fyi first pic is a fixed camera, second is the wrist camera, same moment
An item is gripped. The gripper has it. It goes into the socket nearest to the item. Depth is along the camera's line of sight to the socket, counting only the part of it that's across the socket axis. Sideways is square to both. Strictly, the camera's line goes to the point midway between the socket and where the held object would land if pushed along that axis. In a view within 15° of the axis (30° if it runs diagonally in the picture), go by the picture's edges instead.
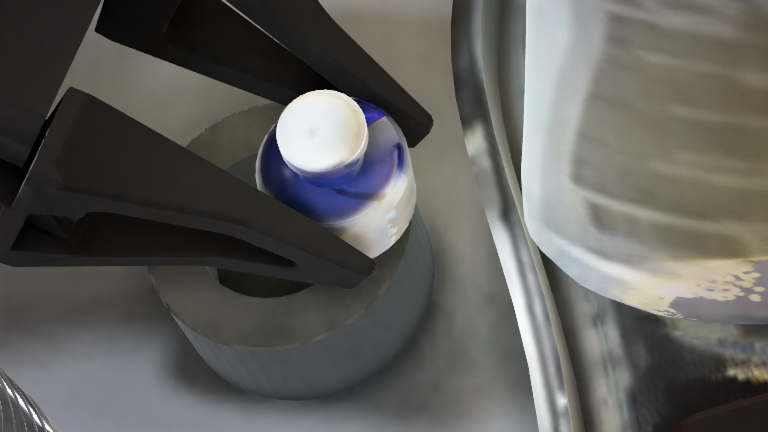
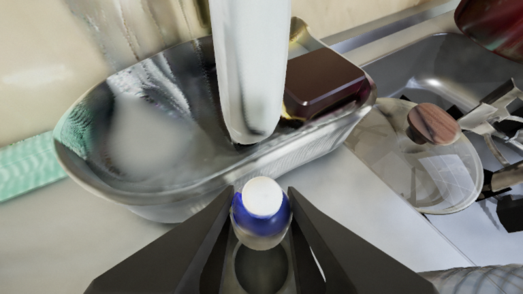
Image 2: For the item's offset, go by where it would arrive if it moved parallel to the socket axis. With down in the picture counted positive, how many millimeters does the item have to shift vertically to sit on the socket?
20 mm

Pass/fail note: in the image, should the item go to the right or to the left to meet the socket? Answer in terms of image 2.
To the right

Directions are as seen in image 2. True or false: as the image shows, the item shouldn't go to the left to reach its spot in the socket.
True

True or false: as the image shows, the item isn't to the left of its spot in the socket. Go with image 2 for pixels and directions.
False

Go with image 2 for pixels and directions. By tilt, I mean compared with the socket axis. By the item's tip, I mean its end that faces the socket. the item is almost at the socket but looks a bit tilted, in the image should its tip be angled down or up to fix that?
its tip should be angled up.

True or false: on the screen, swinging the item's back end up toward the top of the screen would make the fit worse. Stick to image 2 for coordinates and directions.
True
